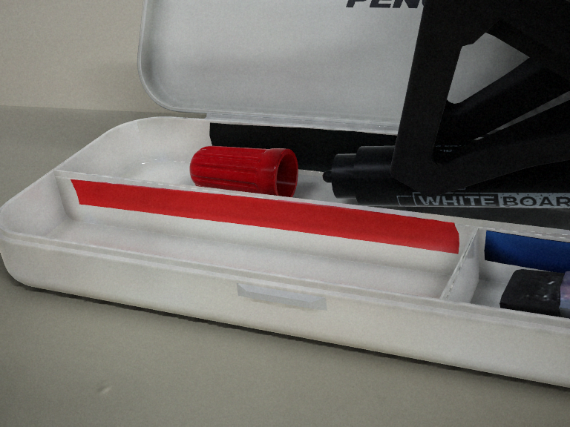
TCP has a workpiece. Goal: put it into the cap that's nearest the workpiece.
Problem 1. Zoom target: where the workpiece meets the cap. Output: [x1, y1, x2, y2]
[210, 90, 400, 280]
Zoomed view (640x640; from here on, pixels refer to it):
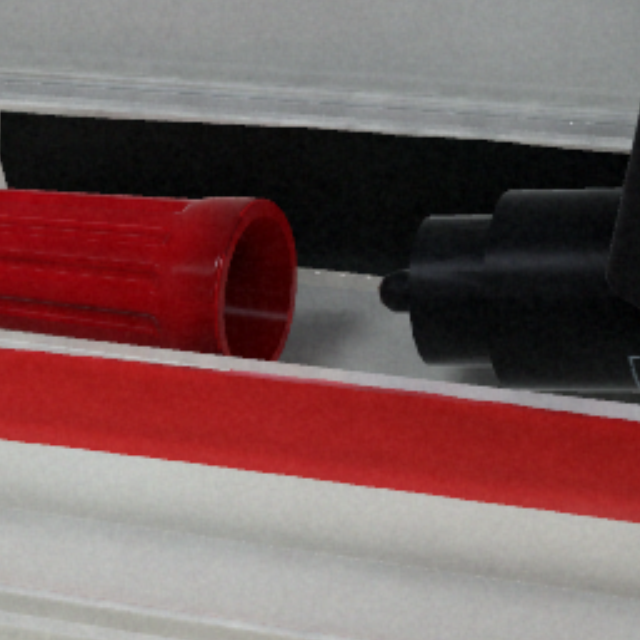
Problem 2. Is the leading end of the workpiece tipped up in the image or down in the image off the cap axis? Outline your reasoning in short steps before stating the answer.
Leading end at [379, 291]
10 mm back along its center line: [484, 291]
If it were straight, that would be at [481, 302]
The difference has a component of 11.3 px up in the image
At about 11.03 px/mm, that's 11.3 / 11.03 = 1.0 mm
Its tail end leans asin(1.0 / 10) = 6° that way, so its leading end points down in the image
Answer: down
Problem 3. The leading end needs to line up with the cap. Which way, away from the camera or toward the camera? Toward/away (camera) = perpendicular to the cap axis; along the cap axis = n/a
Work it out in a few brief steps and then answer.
Leading end at [379, 291], cap at [258, 294]
Gap along the axis ≈ 13.0 mm
Pushed straight in, it lands at [251, 278]
Its miss has a component of 8.3 px toward the camera
Scale that way ≈ 4.42 px/mm
Offset = 8.3 / 4.42 = 1.9 mm
Answer: away
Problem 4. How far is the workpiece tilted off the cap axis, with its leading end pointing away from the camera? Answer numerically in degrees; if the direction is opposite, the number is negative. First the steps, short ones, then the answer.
Leading end at [379, 291]
10 mm back along its center line: [484, 291]
If it were straight, that would be at [481, 302]
The difference has a component of 2.2 px away from the camera
At about 3.77 px/mm, that's 2.2 / 3.77 = 0.6 mm
Its tail end leans asin(0.6 / 10) = 3° that way, so its leading end points toward the camera
Answer: -3
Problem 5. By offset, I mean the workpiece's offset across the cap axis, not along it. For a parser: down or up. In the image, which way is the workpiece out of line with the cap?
up
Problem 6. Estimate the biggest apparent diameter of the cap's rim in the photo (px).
158 px
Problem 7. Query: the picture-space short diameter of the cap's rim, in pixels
66 px
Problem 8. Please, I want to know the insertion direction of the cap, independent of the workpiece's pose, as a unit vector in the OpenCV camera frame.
[-0.90, -0.12, 0.41]
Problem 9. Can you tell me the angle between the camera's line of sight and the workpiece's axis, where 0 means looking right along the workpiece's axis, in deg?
71 deg
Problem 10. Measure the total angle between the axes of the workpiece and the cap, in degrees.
7 deg
